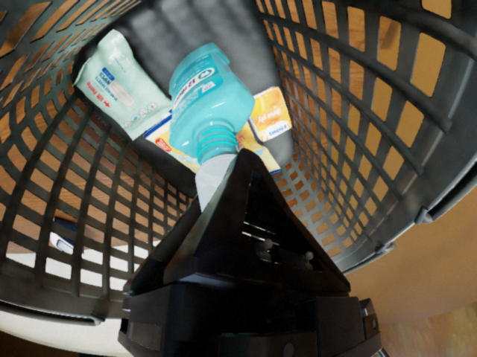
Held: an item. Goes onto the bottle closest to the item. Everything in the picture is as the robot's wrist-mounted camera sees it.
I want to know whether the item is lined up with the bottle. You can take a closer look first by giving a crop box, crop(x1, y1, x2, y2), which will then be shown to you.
crop(200, 110, 300, 210)
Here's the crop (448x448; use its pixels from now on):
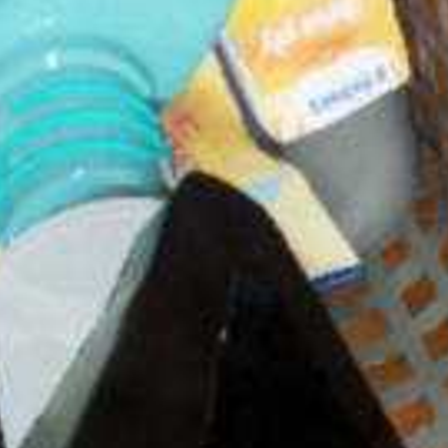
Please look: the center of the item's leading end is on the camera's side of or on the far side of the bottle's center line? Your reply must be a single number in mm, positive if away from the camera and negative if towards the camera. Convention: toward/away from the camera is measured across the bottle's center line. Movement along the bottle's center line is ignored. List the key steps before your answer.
Leading end at (103, 270), bottle at (96, 242)
Gap along the axis ≈ 7.5 mm
Pushed straight on, it lands at (92, 230)
Its miss has a component of 12.3 px towards the camera
Scale that way ≈ 4.74 px/mm
Offset = 12.3 / 4.74 = 2.6 mm
Final answer: -2.6
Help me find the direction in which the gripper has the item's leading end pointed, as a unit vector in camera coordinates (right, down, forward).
[-0.24, -0.83, 0.50]
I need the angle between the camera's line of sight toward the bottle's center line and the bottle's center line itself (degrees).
49 deg
